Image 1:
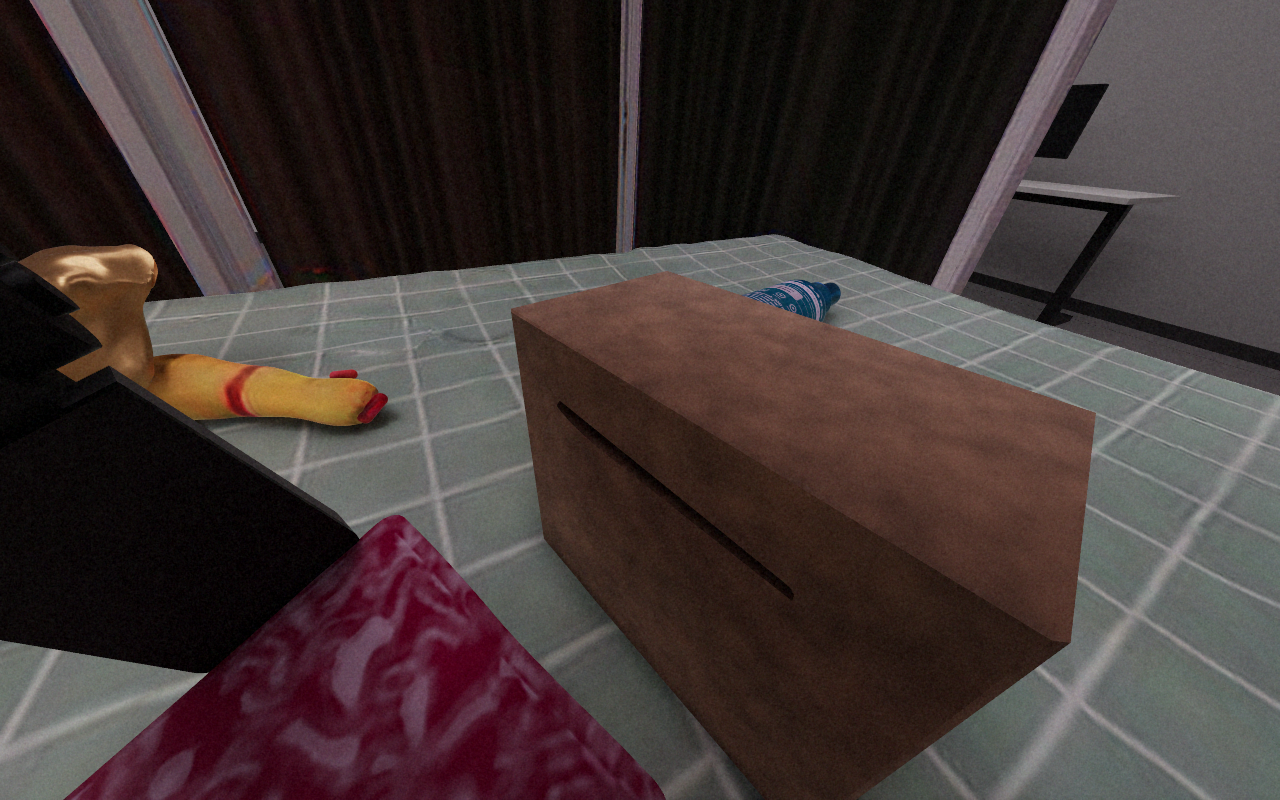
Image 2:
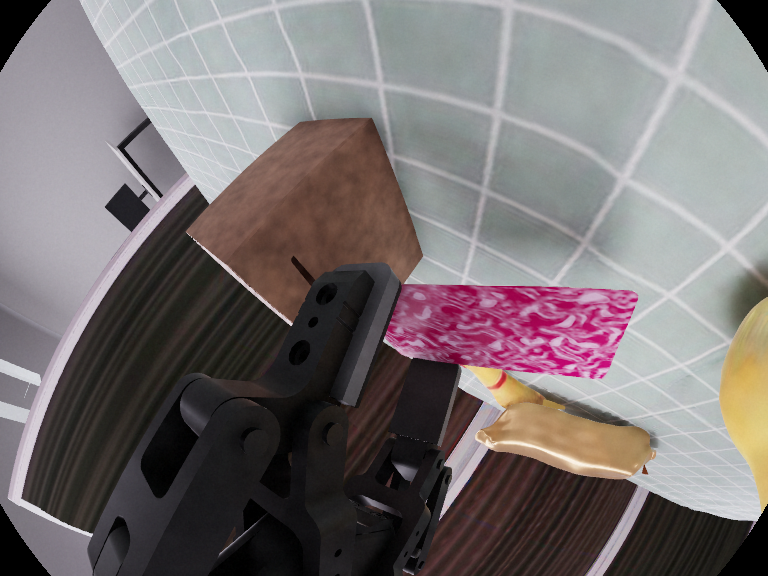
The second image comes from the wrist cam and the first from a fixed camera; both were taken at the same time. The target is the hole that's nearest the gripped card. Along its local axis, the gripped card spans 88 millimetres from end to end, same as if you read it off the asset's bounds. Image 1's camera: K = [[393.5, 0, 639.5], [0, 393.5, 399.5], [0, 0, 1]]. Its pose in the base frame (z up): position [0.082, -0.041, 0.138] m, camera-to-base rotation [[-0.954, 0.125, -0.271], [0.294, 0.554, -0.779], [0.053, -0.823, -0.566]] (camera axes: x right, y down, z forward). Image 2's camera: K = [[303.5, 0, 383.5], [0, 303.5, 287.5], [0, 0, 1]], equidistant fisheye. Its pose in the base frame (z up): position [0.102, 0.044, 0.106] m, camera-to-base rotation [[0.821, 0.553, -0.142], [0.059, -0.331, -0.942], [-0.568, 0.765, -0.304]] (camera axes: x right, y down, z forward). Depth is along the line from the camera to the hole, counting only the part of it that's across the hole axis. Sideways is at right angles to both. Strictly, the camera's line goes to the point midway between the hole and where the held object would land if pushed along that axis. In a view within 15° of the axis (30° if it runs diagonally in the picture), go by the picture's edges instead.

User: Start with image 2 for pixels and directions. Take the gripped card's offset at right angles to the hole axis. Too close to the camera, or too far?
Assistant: Too close.
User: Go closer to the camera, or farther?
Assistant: Farther.
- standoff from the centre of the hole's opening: 33.4 mm
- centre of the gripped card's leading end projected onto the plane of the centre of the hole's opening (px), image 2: (317, 294)
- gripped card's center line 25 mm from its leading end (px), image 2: (431, 332)
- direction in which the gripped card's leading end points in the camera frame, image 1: [0.60, -0.64, 0.48]
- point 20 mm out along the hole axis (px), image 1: (560, 539)
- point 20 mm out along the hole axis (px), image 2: (357, 314)
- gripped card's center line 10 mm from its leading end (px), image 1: (435, 692)
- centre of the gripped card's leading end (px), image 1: (500, 616)
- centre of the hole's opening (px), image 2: (326, 297)
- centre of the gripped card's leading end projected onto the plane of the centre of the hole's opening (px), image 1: (672, 490)
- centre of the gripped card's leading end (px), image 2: (371, 326)
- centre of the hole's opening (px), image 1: (647, 481)
